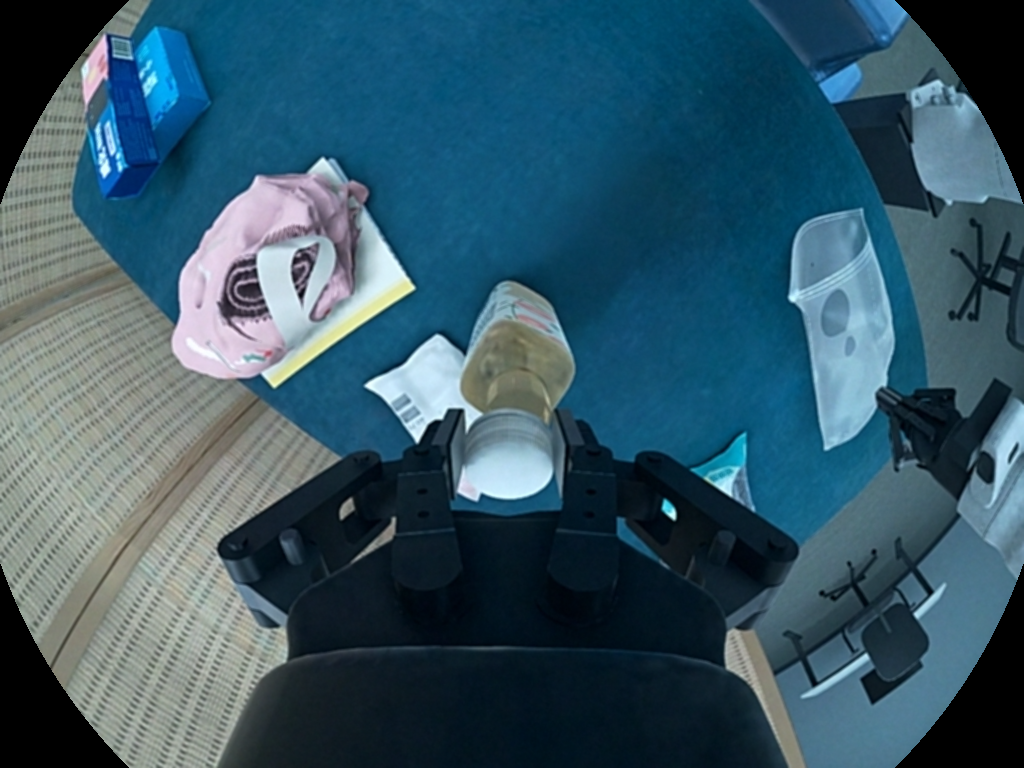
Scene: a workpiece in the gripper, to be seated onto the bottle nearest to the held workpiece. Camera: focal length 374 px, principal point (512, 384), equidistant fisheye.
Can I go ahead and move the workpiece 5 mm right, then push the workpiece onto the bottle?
No. Tilt the workpiece's tail end 10° closer to the camera, pivoting on its leading end. Then make that move, and push it straight on.
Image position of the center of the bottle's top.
(518, 417)
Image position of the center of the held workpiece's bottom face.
(508, 441)
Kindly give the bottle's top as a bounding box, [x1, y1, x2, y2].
[485, 387, 551, 444]
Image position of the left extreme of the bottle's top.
(484, 418)
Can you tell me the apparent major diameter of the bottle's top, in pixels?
66
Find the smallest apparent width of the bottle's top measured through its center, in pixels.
57
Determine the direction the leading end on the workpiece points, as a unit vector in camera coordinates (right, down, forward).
[0.00, -0.58, 0.82]
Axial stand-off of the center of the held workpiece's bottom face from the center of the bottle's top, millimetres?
19 mm
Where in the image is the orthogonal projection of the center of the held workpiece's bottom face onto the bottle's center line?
(519, 440)
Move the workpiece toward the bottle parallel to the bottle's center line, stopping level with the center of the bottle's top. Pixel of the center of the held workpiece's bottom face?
(508, 418)
